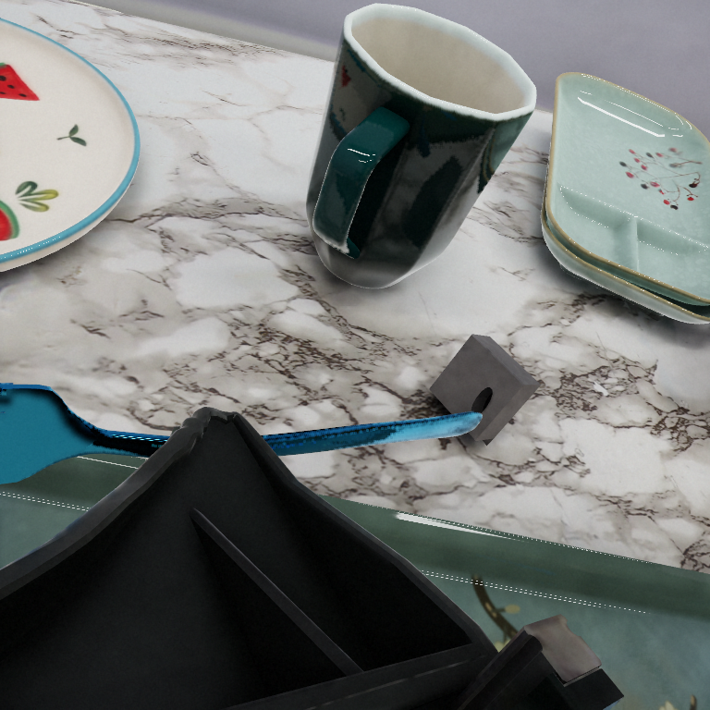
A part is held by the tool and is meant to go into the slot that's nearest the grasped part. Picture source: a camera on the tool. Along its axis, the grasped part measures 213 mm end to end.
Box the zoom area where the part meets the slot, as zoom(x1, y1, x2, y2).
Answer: zoom(430, 370, 560, 500)
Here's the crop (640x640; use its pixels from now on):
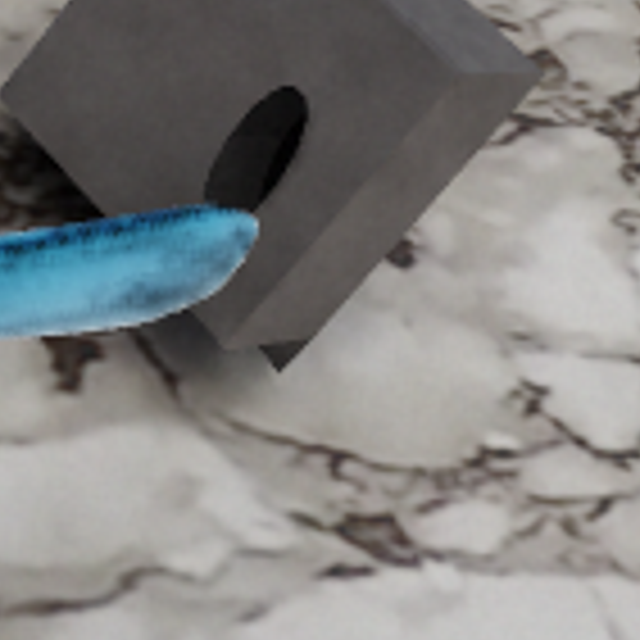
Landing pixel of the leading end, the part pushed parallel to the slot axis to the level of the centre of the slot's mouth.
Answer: [324, 247]
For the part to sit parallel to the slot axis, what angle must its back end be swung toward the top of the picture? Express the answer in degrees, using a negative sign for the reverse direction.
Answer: 1
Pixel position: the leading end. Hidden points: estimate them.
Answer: [238, 254]
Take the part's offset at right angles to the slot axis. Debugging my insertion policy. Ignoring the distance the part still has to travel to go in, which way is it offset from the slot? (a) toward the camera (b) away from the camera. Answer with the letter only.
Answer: a
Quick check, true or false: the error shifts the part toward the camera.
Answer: True
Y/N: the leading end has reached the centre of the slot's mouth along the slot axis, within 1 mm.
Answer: no
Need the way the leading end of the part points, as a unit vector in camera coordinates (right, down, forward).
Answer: [0.64, 0.03, 0.76]
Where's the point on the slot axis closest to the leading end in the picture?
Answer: [166, 161]
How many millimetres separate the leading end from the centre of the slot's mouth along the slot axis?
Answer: 15.0 mm
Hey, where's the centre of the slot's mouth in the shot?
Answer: [254, 158]
